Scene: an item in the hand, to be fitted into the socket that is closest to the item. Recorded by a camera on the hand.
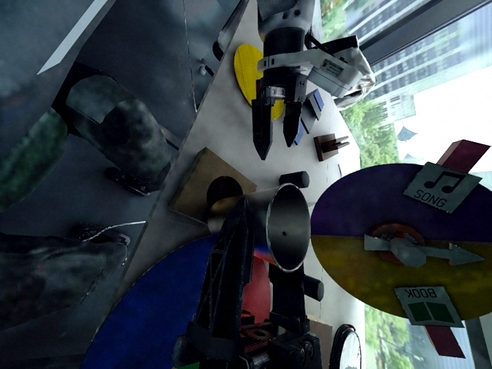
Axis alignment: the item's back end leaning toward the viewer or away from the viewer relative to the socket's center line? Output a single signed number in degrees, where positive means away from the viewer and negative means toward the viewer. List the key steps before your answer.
If it were straight, the item would be seen about 33° from end-on
It's seen about 37° from end-on
Its back end leans 37 - 33 = 4° away from the viewer, so its leading end points toward the viewer
Final answer: 4
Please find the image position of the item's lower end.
(225, 218)
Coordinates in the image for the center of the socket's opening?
(226, 197)
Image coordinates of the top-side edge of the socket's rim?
(227, 176)
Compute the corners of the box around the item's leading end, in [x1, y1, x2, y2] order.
[207, 198, 239, 239]
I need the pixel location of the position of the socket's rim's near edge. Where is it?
(206, 195)
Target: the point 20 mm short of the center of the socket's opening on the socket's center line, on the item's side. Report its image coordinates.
(237, 196)
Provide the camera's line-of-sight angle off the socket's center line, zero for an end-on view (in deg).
33
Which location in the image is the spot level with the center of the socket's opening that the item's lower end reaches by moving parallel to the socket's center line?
(223, 218)
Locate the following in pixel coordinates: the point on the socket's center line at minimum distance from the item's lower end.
(228, 197)
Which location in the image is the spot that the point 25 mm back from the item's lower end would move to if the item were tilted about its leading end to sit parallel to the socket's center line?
(238, 220)
